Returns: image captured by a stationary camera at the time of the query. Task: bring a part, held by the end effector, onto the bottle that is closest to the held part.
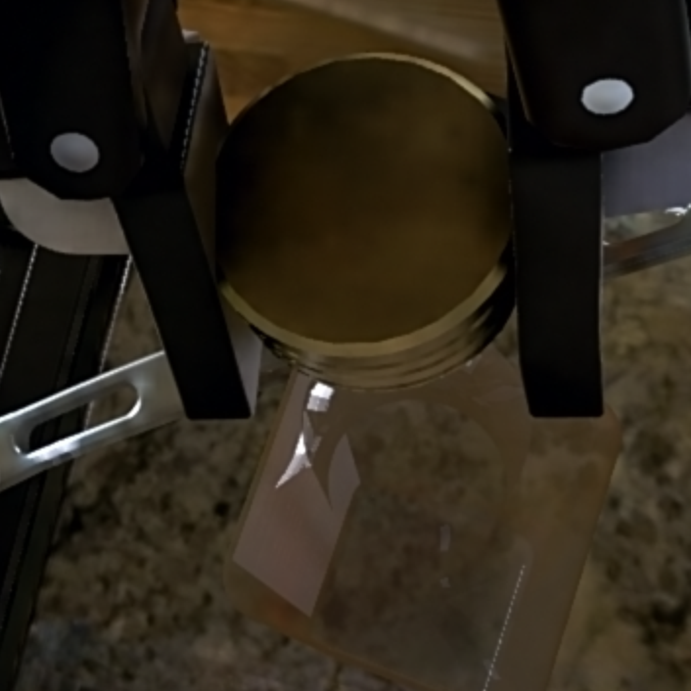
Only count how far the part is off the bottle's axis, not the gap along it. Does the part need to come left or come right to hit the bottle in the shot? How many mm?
Right, 2 mm

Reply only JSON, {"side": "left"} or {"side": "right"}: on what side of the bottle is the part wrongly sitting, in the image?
{"side": "left"}

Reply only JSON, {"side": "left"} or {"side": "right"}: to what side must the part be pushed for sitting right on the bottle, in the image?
{"side": "right"}

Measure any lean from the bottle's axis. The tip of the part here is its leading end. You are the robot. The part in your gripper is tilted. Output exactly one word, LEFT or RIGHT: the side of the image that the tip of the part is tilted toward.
RIGHT

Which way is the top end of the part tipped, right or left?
It's tipped left.

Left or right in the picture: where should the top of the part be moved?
Right

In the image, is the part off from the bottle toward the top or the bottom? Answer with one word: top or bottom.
top

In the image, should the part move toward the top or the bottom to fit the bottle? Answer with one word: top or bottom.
bottom
